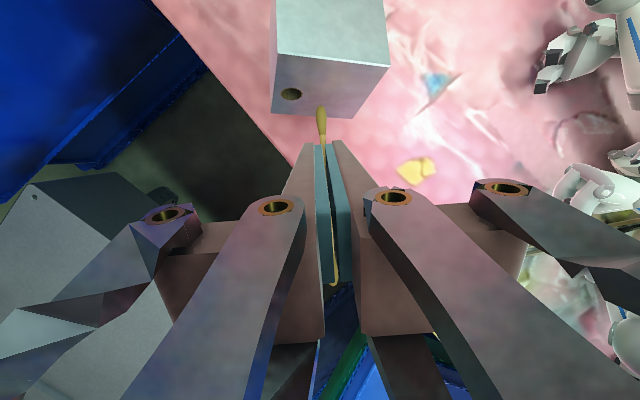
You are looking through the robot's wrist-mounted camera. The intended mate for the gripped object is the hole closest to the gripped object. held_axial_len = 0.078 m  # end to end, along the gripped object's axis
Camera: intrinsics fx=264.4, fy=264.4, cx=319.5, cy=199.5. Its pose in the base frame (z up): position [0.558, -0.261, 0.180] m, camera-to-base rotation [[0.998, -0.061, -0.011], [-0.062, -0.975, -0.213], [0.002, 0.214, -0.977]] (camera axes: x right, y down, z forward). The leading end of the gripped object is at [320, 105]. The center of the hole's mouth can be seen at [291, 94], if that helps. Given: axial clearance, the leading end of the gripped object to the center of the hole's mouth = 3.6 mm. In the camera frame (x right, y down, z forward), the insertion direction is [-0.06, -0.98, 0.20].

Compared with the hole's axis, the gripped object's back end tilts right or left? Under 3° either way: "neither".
neither
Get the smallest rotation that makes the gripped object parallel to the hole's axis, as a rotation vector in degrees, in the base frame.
[-7, 0, 0]
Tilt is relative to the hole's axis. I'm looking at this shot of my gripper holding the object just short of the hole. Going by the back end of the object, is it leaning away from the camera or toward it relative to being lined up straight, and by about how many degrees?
Away from the camera, 7°
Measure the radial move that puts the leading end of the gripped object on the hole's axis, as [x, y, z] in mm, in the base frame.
[-12.0, 1.8, 4.1]
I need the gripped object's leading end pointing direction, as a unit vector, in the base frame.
[-0.01, 0.96, -0.28]
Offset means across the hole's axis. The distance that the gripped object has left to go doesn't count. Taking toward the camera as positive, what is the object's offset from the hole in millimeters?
-4 mm
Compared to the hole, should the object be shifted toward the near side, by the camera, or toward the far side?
Toward the near side, 4 mm.
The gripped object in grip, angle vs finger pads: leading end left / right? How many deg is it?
0°
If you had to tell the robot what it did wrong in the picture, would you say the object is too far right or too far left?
I'd say it's too far right.
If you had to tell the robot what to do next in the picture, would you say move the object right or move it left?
I'd say move it left.
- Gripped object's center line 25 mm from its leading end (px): [324, 161]
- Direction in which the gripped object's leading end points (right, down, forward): [-0.07, -0.99, 0.07]
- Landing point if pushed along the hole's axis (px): [319, 98]
